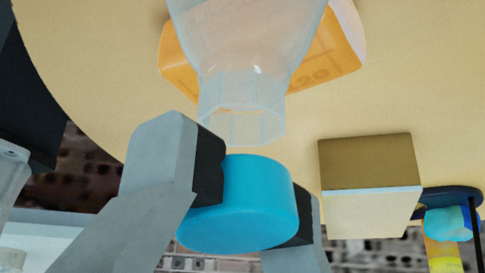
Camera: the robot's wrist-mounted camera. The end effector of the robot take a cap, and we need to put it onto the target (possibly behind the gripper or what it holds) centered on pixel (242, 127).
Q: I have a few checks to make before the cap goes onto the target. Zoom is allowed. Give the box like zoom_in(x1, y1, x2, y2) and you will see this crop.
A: zoom_in(60, 33, 300, 273)
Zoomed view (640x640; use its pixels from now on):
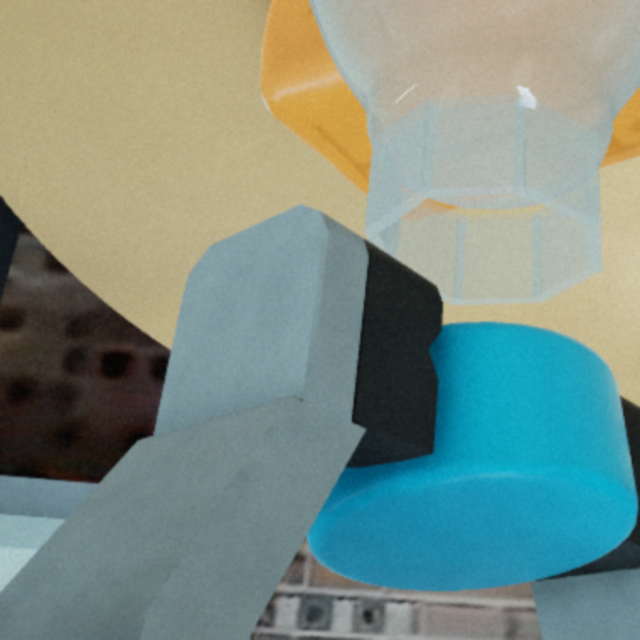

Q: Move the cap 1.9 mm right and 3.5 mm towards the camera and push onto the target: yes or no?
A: No. Tilt the cap's rear end 6.4° left and 5.0° away from the camera, pivoting on its leading end. Then make that move, and guide it straight on.

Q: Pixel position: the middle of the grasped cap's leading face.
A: (462, 397)

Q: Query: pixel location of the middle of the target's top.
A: (486, 251)

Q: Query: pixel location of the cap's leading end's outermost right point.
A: (615, 388)

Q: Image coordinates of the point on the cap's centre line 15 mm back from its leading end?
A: (474, 541)

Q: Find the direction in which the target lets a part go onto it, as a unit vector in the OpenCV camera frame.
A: [0.03, -0.87, 0.49]

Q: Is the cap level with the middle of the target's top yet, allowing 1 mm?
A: no

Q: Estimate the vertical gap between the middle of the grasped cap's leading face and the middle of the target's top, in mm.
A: 15.1 mm

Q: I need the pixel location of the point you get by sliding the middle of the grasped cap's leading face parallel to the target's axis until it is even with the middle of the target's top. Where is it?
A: (468, 267)

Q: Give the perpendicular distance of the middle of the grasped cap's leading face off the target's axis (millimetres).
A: 4.0 mm
